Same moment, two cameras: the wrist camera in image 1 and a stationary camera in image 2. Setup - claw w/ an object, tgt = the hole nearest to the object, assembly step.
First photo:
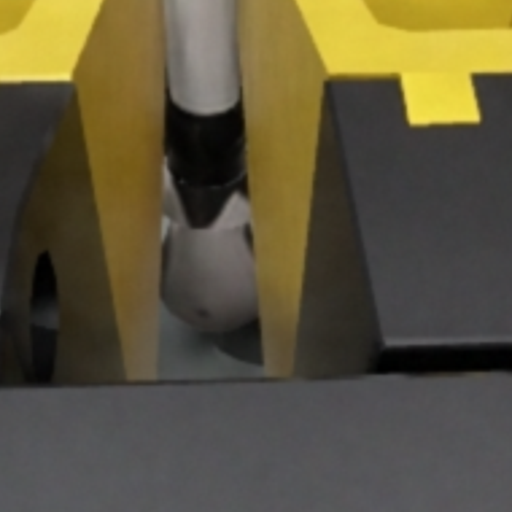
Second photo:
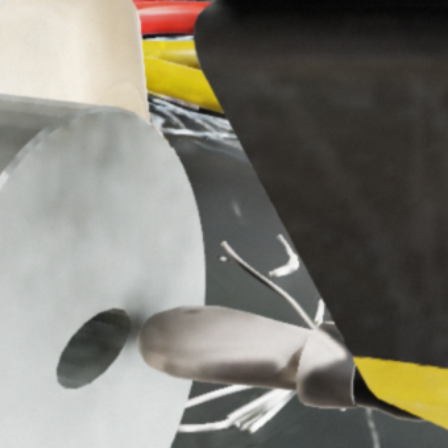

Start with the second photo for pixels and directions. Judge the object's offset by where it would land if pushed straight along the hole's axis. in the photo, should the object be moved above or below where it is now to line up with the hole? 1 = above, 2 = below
2
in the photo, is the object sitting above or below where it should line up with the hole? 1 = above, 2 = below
1
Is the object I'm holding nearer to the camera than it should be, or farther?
It's farther than it should be.
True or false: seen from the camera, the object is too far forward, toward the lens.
False
